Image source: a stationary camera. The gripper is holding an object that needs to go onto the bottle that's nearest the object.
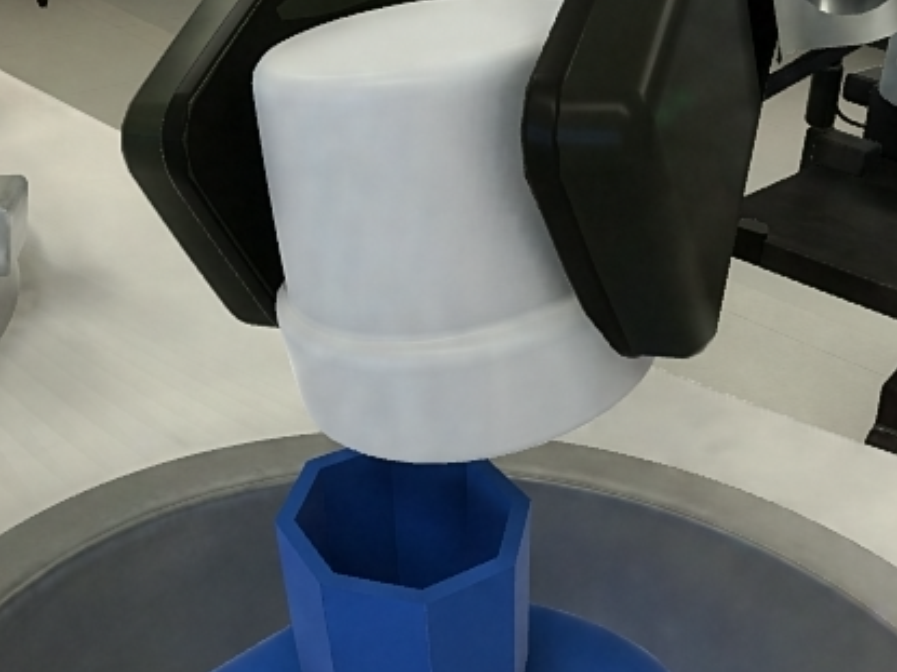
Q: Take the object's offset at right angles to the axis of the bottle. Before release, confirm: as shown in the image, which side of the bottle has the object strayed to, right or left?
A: Right

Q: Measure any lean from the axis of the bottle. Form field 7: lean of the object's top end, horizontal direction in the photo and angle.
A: Left, 13°

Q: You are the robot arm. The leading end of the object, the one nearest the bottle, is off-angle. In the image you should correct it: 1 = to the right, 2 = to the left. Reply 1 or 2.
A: 2
